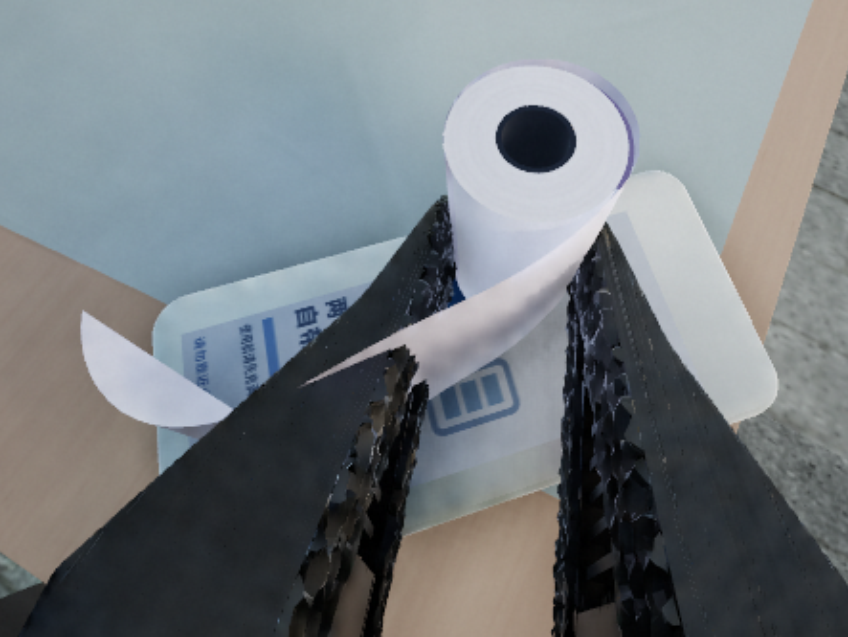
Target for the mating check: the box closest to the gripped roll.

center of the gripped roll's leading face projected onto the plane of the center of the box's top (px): x=433, y=344
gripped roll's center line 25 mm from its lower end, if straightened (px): x=424, y=318

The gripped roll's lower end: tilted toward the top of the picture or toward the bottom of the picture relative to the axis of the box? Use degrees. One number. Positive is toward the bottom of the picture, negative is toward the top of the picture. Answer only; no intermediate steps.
4

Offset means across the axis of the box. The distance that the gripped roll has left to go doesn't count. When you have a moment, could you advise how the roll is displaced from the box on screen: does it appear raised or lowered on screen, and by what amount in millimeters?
Raised, 1.6 mm

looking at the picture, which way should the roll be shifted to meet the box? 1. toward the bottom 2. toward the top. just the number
1

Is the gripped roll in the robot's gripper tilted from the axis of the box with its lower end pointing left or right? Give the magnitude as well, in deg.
1° right
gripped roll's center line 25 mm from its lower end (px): x=421, y=308

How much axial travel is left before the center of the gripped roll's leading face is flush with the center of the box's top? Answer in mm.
Hard to tell from nearly end-on: probably 9 to 23 mm. A side view would settle it.

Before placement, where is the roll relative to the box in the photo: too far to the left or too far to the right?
It's too far to the left.

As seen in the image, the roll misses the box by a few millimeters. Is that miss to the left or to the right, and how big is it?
To the left, 7.2 mm
